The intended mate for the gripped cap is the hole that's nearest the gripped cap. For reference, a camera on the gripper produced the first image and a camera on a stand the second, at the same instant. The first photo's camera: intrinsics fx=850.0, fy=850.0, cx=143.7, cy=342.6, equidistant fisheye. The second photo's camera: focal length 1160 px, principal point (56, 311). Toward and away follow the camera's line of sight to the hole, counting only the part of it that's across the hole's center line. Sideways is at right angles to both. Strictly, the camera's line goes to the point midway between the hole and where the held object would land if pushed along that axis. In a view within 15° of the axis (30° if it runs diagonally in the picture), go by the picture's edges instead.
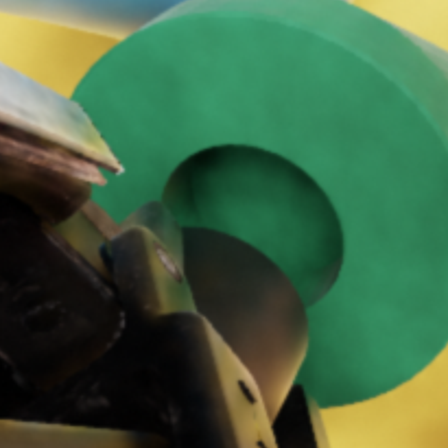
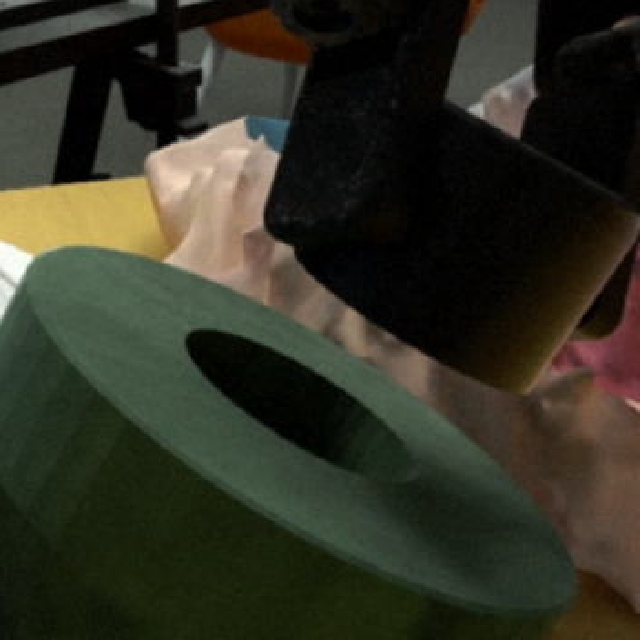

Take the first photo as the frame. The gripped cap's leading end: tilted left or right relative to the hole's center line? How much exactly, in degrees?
left, 1°

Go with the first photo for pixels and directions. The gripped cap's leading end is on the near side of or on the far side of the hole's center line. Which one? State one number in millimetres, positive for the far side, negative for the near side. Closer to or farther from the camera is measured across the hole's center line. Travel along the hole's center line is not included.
+6.1

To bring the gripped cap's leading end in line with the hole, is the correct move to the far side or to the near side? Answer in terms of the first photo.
near side
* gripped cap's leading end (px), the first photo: (210, 314)
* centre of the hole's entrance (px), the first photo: (248, 234)
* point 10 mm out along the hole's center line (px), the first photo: (231, 260)
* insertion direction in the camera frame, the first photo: [0.43, -0.58, 0.69]
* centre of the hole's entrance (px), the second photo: (300, 400)
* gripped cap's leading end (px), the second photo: (408, 317)
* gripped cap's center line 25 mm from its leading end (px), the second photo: (513, 163)
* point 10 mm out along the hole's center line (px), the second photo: (335, 344)
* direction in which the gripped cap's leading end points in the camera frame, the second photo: [-0.47, 0.83, 0.31]
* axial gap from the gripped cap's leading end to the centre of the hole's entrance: 18.8 mm
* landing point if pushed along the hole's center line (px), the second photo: (338, 425)
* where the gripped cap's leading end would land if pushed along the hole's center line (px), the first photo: (245, 261)
